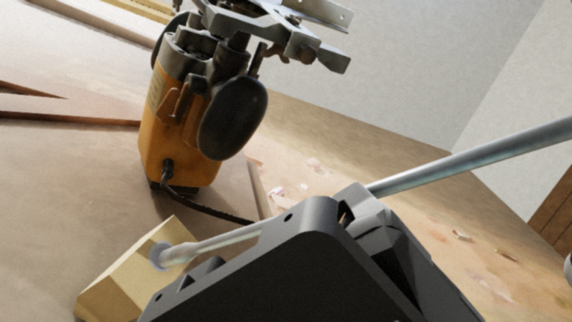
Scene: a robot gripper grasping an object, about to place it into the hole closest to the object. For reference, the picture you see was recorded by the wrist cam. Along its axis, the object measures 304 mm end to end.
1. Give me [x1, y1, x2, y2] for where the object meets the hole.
[120, 220, 220, 320]
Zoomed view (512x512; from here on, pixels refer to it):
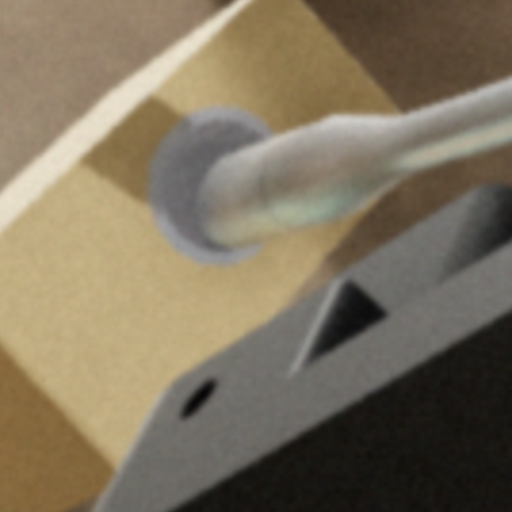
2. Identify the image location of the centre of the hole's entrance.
(220, 184)
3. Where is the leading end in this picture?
(241, 199)
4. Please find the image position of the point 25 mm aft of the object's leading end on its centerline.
(323, 169)
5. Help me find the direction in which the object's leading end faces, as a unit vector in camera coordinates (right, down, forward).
[-0.65, 0.32, 0.70]
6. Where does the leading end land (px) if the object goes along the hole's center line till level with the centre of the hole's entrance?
(229, 206)
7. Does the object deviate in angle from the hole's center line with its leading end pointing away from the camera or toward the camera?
Away
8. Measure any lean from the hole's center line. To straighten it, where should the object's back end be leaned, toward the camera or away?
It should be leaned away from the camera.
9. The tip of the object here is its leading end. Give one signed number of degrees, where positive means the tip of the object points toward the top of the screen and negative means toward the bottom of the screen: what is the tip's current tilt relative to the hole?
6
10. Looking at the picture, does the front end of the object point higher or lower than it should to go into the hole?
higher
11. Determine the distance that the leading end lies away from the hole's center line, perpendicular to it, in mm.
3.5
